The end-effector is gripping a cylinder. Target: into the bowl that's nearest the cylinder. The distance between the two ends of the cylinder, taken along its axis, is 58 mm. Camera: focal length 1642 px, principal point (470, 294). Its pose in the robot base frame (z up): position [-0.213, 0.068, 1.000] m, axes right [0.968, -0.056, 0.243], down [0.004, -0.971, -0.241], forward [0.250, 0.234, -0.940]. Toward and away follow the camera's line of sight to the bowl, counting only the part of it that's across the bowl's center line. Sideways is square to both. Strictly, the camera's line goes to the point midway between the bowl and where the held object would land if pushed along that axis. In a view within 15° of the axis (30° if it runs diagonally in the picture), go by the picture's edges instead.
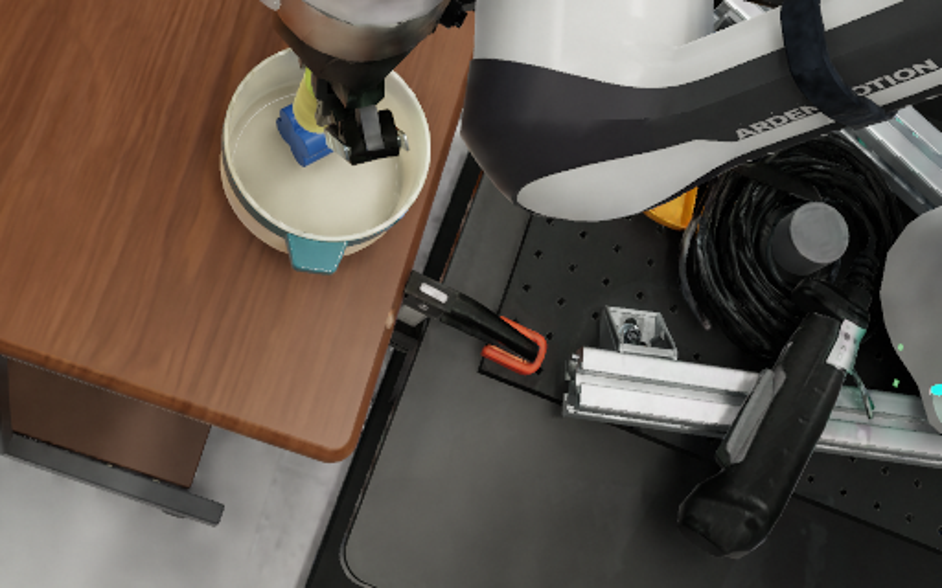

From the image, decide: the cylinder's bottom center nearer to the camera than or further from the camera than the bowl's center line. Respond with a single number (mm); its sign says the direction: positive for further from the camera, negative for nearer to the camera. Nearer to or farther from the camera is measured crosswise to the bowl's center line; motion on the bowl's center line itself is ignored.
8.1

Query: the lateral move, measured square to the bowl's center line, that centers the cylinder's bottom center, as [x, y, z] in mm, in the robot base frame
[8.7, -13.2, 0.0]

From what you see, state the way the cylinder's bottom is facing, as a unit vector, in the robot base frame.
[0.03, 0.05, -1.00]

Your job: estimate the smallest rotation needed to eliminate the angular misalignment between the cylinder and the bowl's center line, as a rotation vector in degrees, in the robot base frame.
[-3, 1, 0]

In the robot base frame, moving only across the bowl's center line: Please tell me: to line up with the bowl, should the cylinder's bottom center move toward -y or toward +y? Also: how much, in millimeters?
13.2 mm -y
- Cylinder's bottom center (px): (318, 109)
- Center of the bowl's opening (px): (329, 140)
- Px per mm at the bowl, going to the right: 1.7

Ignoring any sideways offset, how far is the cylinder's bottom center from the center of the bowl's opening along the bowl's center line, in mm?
Can't tell exactly from this far: probably 0 to 62 mm. A closer look would help.
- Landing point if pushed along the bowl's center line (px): (313, 119)
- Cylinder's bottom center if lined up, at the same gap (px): (333, 130)
